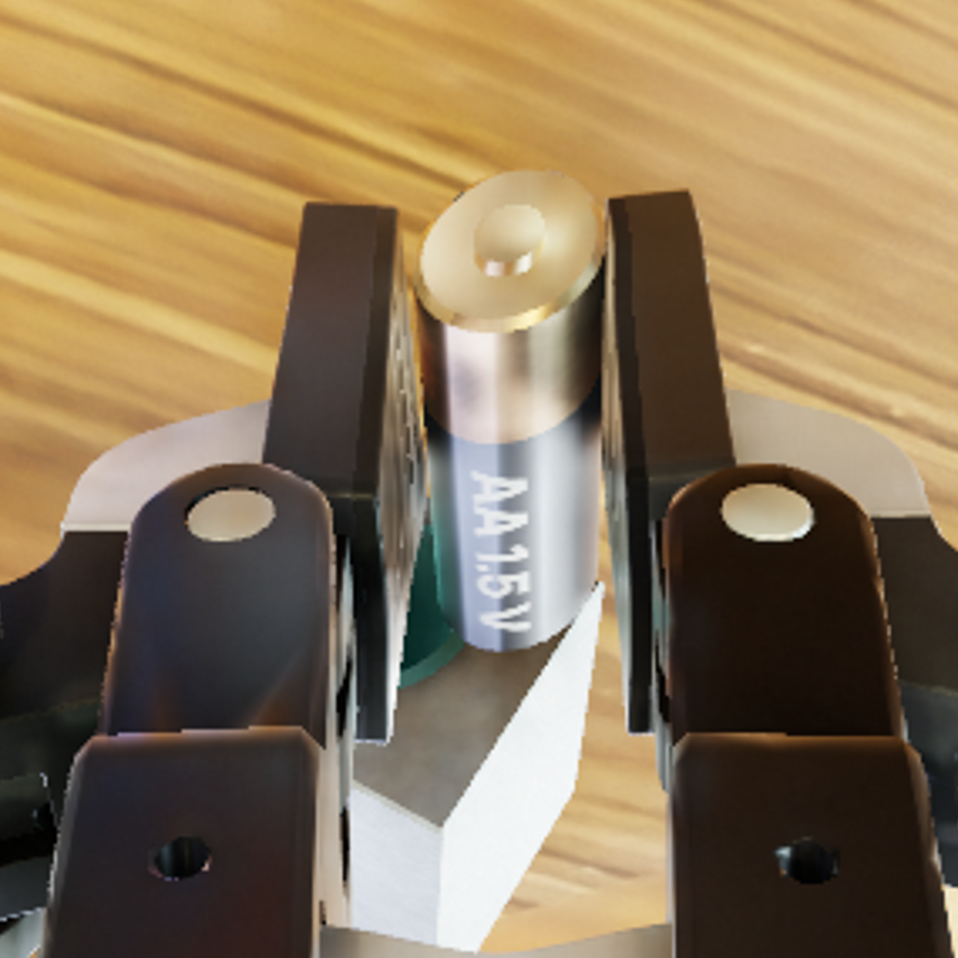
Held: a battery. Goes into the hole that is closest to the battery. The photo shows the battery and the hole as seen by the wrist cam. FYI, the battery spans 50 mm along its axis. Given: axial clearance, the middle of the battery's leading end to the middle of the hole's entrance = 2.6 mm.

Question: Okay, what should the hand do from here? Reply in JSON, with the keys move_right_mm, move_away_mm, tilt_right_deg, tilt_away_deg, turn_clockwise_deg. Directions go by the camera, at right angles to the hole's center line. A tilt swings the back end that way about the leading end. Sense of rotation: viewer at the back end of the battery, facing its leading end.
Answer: {"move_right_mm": -12.1, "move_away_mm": -1.3, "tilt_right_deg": 4, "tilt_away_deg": 4, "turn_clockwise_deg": 0}
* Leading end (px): (517, 586)
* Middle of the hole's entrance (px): (380, 607)
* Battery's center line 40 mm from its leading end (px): (510, 315)
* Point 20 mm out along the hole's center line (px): (382, 472)
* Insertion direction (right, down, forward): [-0.04, 0.69, 0.72]
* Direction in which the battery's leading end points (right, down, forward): [0.03, 0.64, 0.77]
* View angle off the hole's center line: 33°
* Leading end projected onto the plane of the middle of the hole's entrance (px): (515, 602)
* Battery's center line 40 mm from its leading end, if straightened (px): (546, 287)
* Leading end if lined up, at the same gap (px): (381, 590)
